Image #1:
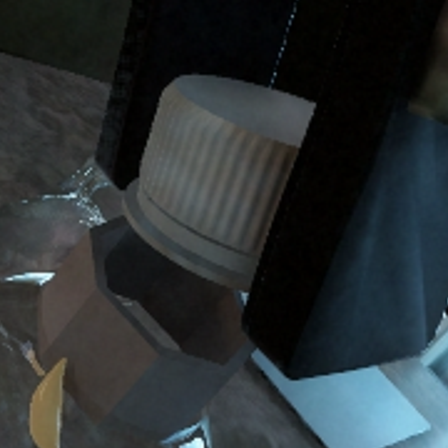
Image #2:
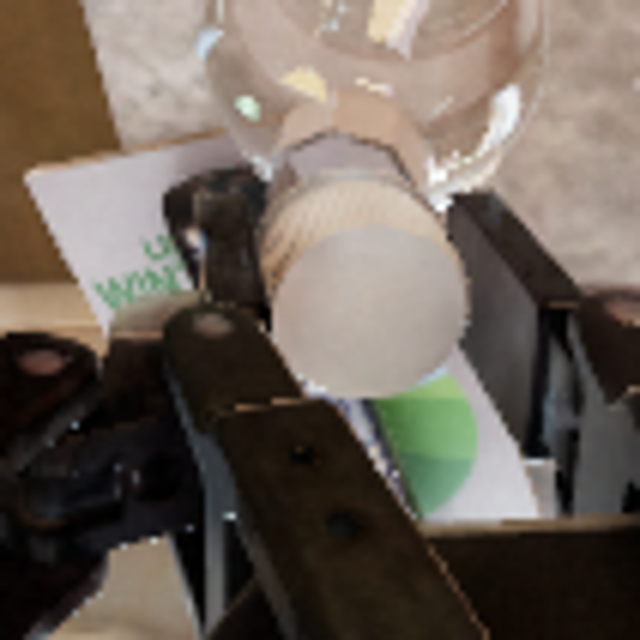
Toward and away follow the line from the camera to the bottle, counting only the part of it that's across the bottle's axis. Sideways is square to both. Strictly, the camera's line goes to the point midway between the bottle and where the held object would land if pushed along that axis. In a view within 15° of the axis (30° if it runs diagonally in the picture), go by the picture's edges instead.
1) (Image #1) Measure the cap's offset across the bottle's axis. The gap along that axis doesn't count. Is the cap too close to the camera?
No.

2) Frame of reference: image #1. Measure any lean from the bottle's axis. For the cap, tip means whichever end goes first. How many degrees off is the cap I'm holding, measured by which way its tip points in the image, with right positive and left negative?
20°

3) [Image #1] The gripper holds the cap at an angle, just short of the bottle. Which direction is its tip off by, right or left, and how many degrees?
Right, 20 degrees

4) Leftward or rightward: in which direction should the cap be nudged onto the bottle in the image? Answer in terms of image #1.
Leftward

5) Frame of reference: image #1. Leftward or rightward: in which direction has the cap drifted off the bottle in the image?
Rightward
